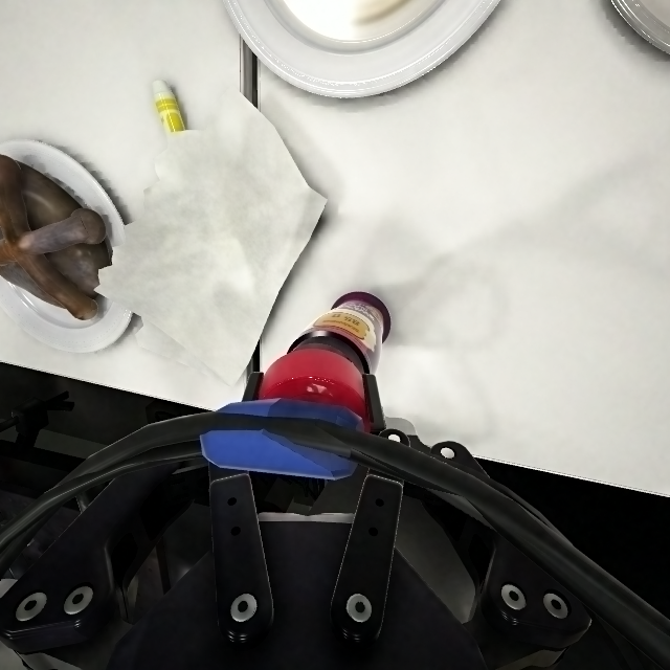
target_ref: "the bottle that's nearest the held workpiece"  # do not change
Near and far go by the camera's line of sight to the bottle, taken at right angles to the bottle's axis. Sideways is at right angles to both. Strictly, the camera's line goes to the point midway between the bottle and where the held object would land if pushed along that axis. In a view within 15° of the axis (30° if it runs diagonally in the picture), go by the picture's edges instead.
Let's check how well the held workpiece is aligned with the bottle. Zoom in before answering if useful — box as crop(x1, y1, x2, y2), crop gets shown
crop(220, 290, 390, 460)
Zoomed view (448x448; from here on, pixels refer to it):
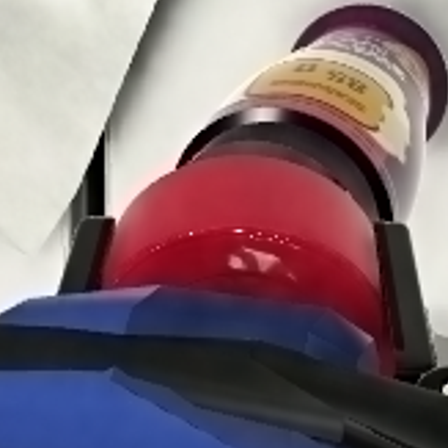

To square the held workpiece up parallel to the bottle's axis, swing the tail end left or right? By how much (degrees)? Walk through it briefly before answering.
Leading end at (245,268)
10 mm back along its center line: (243,305)
If it were straight, that would be at (228,295)
The difference has a component of 18.5 px right
At about 5.76 px/mm, that's 18.5 / 5.76 = 3.2 mm
Its tail end leans asin(3.2 / 10) = 19° that way, so its leading end points left
Answer: Left, 19°

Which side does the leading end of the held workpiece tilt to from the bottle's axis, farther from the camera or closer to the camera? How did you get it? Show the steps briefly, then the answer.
Leading end at (245,268)
10 mm back along its center line: (243,305)
If it were straight, that would be at (228,295)
The difference has a component of 1.8 px farther from the camera
At about 4.81 px/mm, that's 1.8 / 4.81 = 0.4 mm
Its tail end leans asin(0.4 / 10) = 2° that way, so its leading end points closer to the camera
Answer: Closer

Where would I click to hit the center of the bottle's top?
(261,243)

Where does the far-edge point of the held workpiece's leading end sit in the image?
(186,355)

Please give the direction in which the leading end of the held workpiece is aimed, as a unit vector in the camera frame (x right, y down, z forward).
[-0.01, -0.51, 0.86]

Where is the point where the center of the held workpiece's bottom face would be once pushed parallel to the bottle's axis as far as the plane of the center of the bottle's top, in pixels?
(261,244)

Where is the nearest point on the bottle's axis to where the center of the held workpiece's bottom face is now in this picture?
(245,267)

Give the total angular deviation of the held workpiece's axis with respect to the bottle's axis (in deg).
19°
